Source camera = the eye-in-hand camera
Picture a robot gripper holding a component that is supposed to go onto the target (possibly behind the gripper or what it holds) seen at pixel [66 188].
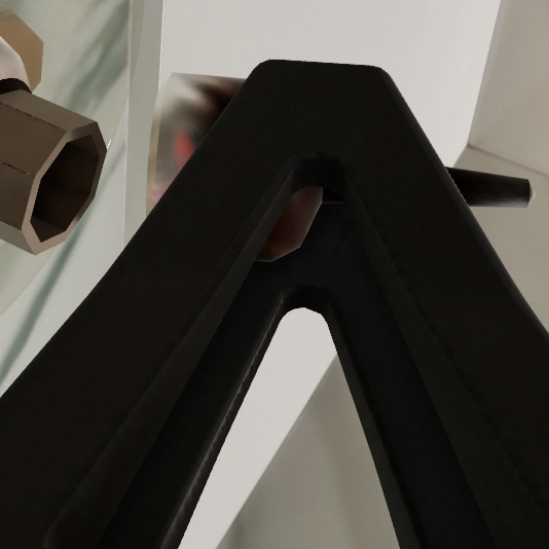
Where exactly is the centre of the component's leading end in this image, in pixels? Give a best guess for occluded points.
(155, 160)

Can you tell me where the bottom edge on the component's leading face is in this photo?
(145, 251)

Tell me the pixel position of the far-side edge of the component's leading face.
(163, 173)

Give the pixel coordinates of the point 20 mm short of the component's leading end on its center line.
(331, 175)

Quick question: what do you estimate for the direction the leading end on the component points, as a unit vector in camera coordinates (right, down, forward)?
[-1.00, -0.09, 0.01]

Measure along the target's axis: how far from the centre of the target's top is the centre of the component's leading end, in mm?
6.1 mm

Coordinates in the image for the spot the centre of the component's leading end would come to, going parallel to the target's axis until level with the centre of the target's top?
(110, 141)

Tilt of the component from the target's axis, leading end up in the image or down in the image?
down

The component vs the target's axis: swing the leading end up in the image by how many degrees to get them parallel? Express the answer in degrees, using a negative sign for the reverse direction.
+19

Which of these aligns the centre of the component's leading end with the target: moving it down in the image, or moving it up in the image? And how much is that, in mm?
down, 6.8 mm

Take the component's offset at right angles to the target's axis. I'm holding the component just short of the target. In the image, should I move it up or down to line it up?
down

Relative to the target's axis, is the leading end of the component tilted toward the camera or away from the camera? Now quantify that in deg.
toward, 15 degrees

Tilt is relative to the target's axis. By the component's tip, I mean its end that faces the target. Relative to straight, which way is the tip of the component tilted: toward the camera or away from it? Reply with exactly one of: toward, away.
toward

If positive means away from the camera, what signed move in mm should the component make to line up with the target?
-5.4 mm
